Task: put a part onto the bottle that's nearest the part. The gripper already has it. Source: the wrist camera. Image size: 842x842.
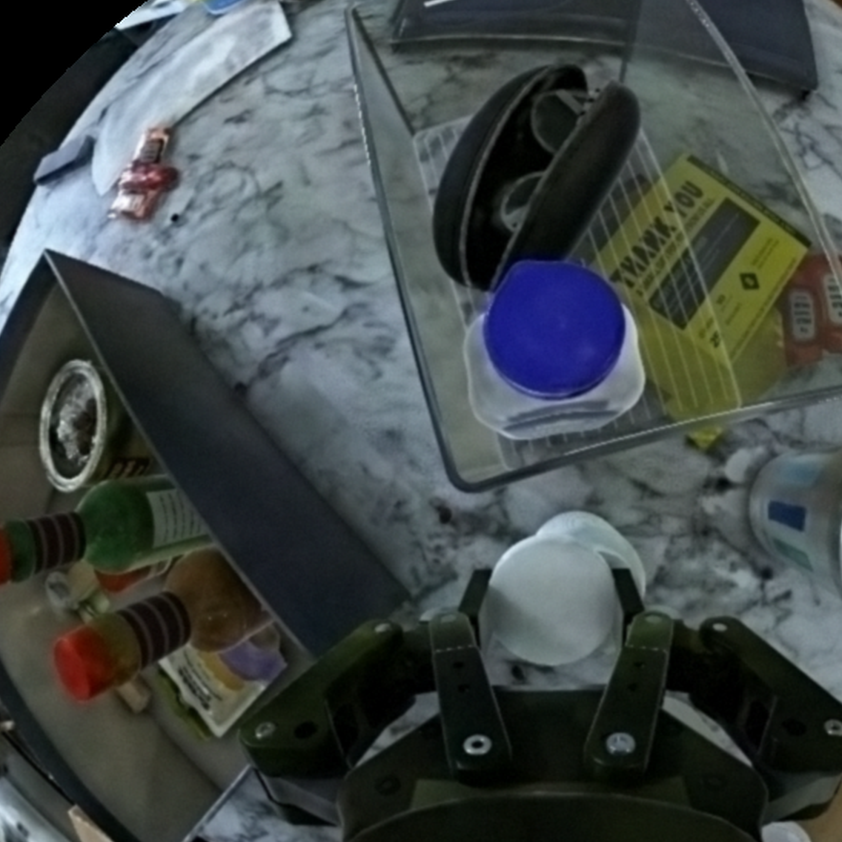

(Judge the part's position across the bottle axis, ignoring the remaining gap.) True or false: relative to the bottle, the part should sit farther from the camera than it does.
True
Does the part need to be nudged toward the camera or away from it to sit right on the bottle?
Away from it
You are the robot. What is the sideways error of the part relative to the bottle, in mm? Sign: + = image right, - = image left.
-14.1 mm
